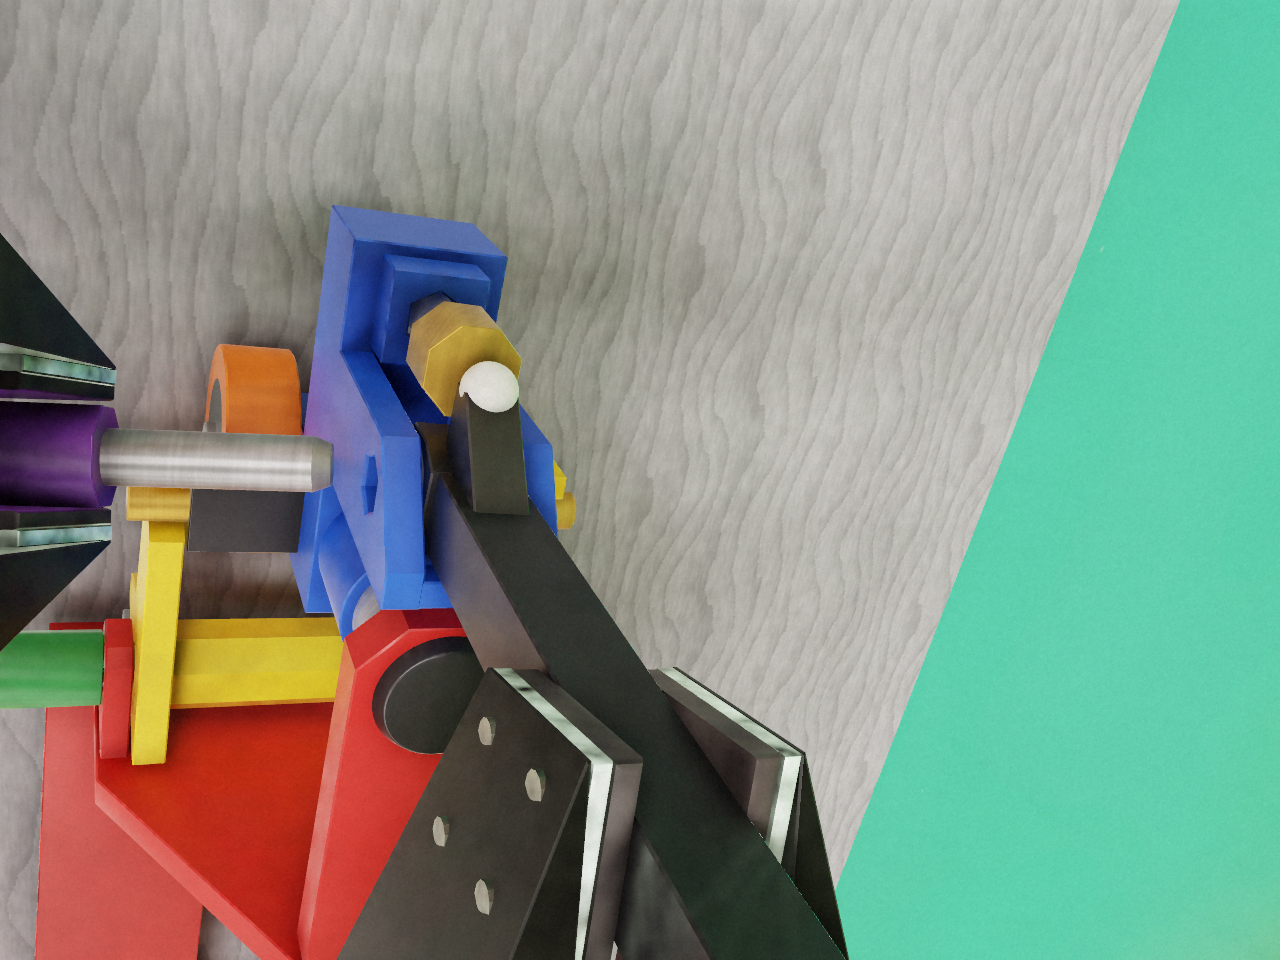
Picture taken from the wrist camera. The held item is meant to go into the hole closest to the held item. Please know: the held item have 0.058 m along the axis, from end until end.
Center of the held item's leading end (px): (332, 464)
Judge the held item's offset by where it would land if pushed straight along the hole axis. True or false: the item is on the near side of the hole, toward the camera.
True
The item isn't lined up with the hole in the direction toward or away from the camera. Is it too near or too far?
Too near
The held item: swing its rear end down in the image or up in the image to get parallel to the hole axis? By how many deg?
Up, 1 deg
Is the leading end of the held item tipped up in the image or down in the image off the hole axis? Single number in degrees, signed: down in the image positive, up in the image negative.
-1
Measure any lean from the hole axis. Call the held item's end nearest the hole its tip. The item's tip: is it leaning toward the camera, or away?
toward
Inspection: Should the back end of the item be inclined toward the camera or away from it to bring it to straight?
The back end should be inclined 16° toward the camera.
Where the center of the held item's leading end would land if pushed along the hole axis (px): (374, 466)
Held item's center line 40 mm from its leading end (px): (31, 454)
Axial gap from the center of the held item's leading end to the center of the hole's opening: 6.0 mm
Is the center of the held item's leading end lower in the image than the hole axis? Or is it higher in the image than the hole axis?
Higher
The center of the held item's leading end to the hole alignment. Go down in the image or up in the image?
Down
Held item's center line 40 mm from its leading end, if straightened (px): (15, 449)
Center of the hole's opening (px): (369, 483)
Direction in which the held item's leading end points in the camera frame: [0.99, 0.03, 0.17]
